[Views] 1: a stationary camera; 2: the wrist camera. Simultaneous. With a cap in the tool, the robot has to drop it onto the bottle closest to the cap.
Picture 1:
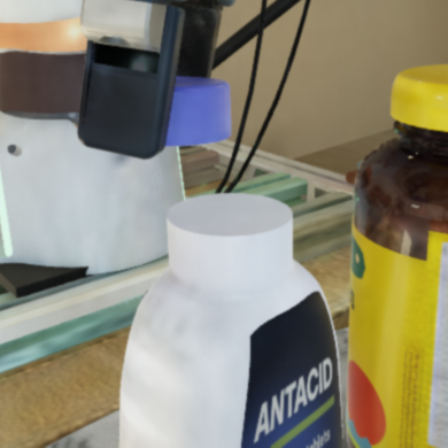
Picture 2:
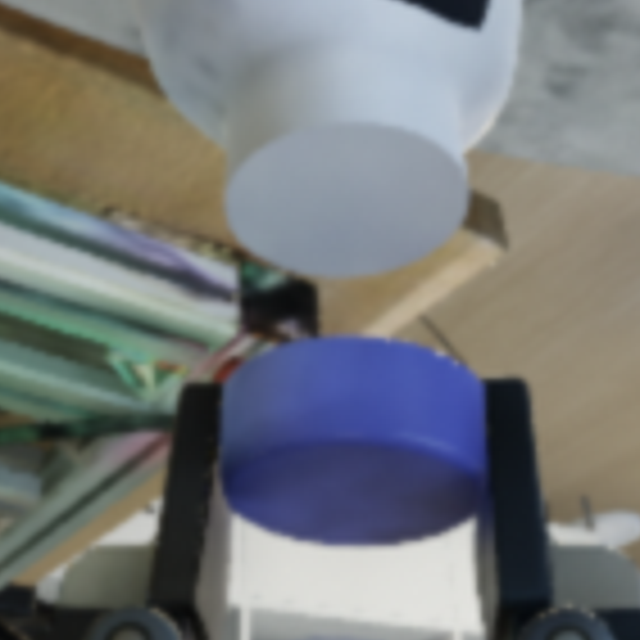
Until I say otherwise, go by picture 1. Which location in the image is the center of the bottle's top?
[229, 212]
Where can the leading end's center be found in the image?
[160, 134]
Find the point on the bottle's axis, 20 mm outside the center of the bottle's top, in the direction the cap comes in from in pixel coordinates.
[227, 143]
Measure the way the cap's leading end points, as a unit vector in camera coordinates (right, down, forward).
[0.00, 0.98, 0.22]
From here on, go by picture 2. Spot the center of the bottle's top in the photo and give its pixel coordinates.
[348, 207]
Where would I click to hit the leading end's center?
[355, 406]
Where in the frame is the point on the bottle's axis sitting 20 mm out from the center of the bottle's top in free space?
[358, 326]
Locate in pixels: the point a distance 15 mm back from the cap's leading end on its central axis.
[353, 499]
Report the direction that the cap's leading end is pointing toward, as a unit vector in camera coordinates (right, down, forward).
[0.02, -0.82, 0.57]
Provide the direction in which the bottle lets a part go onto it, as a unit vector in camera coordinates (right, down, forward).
[-0.06, -0.83, 0.55]
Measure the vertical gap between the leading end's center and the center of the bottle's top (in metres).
0.022 m
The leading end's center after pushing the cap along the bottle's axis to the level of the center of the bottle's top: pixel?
[345, 284]
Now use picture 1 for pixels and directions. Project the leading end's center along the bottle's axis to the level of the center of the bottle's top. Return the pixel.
[164, 207]
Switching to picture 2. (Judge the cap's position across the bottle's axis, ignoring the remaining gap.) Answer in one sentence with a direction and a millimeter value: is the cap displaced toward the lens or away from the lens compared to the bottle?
It is displaced 19 mm away from the lens.
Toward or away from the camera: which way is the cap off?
Away from the camera
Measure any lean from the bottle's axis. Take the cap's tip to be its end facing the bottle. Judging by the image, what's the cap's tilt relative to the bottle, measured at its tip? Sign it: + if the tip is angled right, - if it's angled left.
5°
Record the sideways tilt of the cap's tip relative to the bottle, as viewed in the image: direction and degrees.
Right, 5°
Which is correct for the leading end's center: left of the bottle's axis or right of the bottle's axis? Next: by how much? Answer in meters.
left, 0.001 m
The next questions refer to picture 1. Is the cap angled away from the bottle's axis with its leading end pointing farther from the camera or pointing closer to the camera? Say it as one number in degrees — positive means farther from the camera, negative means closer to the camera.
-4
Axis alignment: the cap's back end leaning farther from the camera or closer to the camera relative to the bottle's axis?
farther
